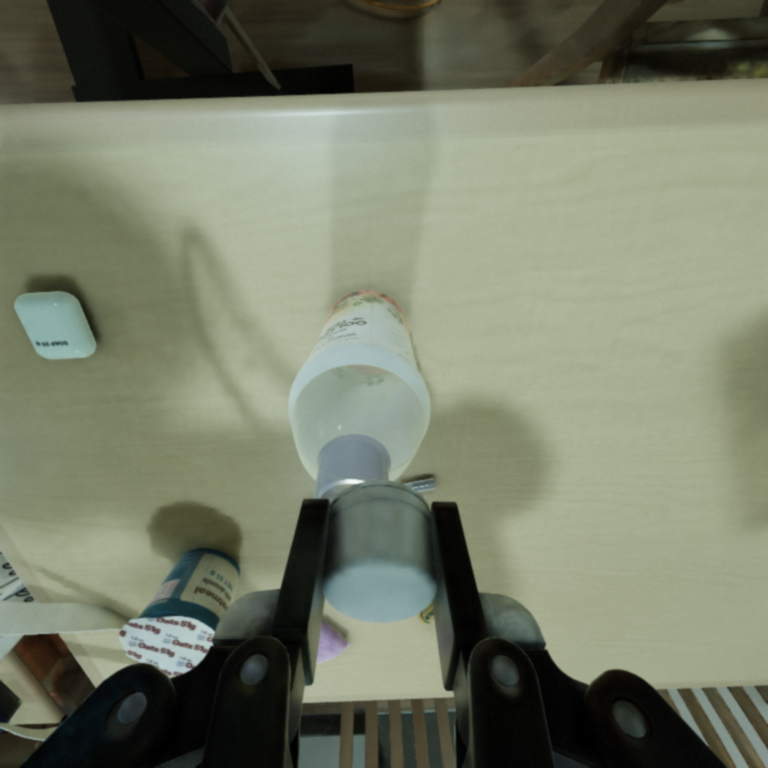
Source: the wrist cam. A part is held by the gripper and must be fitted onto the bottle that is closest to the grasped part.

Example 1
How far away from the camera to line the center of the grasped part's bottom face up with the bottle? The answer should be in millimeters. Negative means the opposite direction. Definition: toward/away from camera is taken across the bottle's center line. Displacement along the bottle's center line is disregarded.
1.9
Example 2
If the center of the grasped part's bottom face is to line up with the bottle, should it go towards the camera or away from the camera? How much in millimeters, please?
away, 1.9 mm
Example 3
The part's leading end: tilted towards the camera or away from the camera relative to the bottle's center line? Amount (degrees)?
towards, 6°
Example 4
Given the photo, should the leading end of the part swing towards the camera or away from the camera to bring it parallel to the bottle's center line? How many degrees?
away, 6°
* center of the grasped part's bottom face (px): (378, 515)
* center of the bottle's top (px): (351, 510)
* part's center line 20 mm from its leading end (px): (377, 579)
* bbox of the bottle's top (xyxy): [312, 479, 390, 538]
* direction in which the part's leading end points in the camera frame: [0.00, -0.52, 0.85]
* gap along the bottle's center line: 3.6 mm
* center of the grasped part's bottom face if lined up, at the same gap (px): (350, 518)
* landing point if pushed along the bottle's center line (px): (378, 506)
